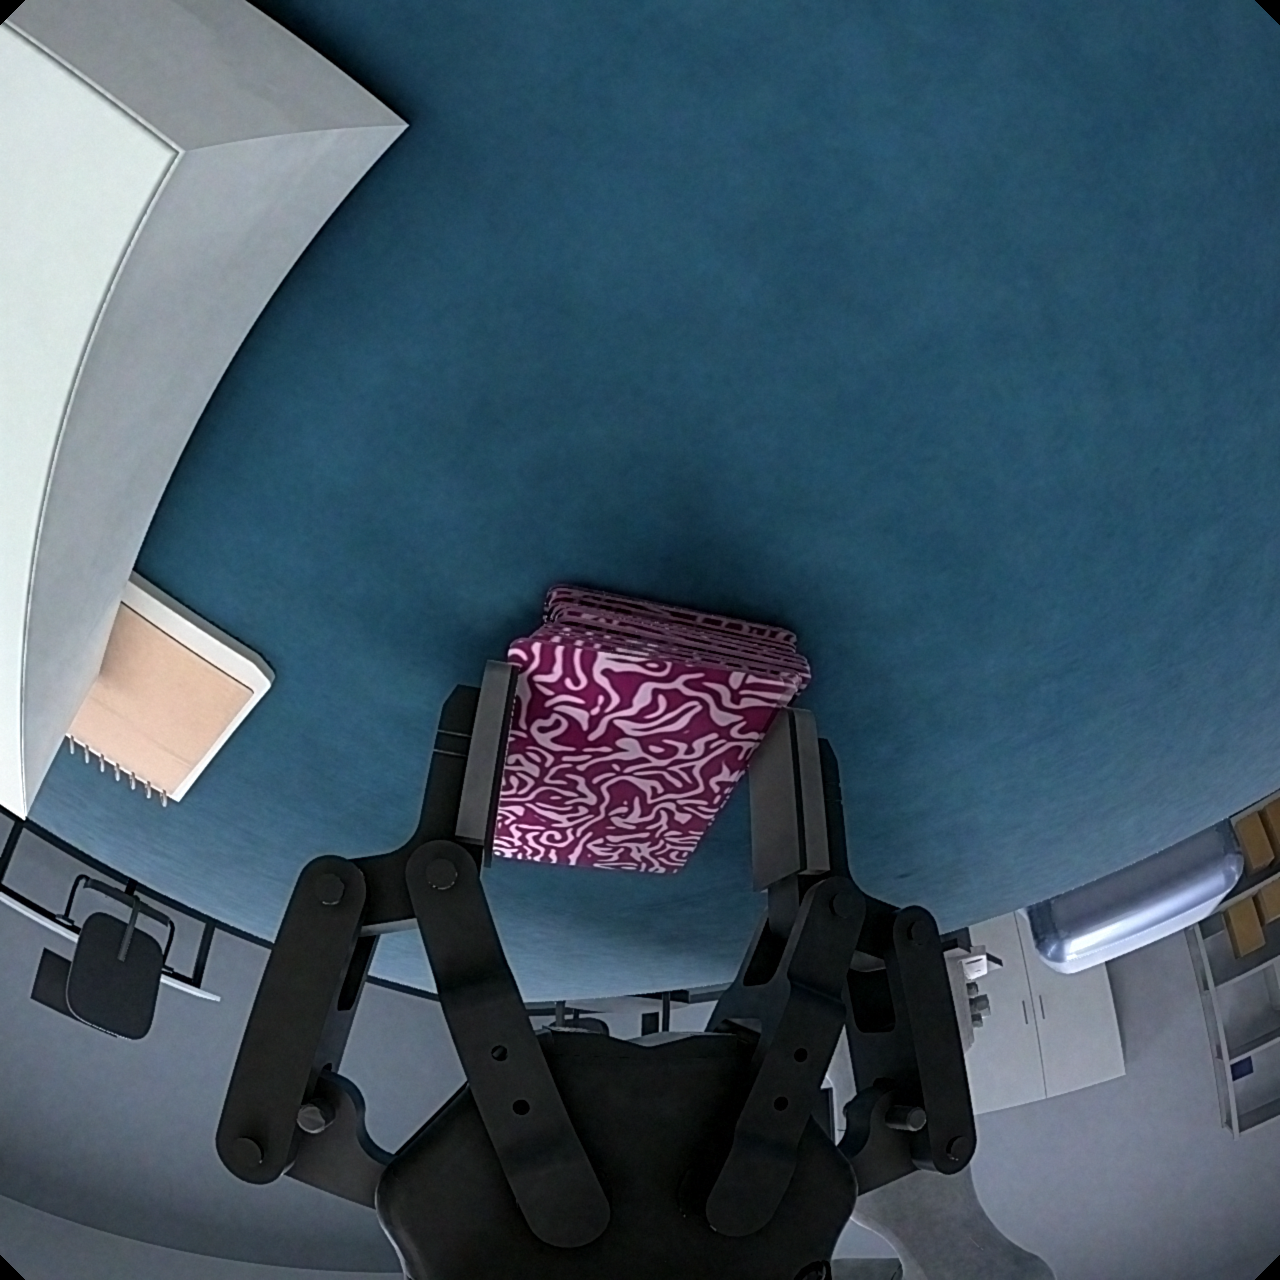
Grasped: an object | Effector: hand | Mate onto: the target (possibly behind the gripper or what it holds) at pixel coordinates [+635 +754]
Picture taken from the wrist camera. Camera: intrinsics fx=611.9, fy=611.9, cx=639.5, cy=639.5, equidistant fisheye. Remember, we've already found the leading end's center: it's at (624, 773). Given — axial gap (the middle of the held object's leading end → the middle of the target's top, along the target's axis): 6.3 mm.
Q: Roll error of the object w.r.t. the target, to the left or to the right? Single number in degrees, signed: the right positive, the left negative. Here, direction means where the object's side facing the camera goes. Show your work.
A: Across its leading end, its midline runs from (508, 754) to (732, 787)
Matched to the target, that would run from (508, 753) to (731, 788)
So it's rolled about 1° to the left
So: -1
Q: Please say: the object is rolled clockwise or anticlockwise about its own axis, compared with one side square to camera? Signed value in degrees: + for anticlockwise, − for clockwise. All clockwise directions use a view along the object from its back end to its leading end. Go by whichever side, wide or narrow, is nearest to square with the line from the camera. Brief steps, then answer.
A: Across its leading end, its midline runs from (508, 754) to (732, 787)
Square to the camera, that would run from (509, 772) to (739, 770)
So it's rolled about 15° clockwise
So: -15
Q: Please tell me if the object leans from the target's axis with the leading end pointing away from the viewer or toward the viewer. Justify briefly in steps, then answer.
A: Leading end at (624, 773)
10 mm back along its center line: (624, 806)
If it were straight, that would be at (623, 809)
The difference has a component of 2.1 px toward the viewer
At about 1.85 px/mm, that's 2.1 / 1.85 = 1.1 mm
Its back end leans asin(1.1 / 10) = 6° that way, so its leading end points away from the viewer
So: away
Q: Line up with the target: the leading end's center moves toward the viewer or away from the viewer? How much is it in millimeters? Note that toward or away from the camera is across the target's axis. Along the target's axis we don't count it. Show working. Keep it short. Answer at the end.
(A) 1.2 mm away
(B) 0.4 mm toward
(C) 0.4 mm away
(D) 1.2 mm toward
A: Leading end at (624, 773), target at (635, 754)
Gap along the axis ≈ 6.3 mm
Pushed straight on, it lands at (625, 752)
Its miss has a component of 2.4 px toward the viewer
Scale that way ≈ 2.05 px/mm
Offset = 2.4 / 2.05 = 1.2 mm
So: A
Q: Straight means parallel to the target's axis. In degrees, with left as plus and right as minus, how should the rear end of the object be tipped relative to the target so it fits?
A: +2°
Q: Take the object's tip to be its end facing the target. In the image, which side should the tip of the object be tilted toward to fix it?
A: Right
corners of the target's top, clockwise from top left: (554, 616), (818, 672), (683, 834), (506, 808)
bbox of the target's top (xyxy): [506, 616, 818, 834]
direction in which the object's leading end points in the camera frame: [-0.02, -0.66, 0.75]
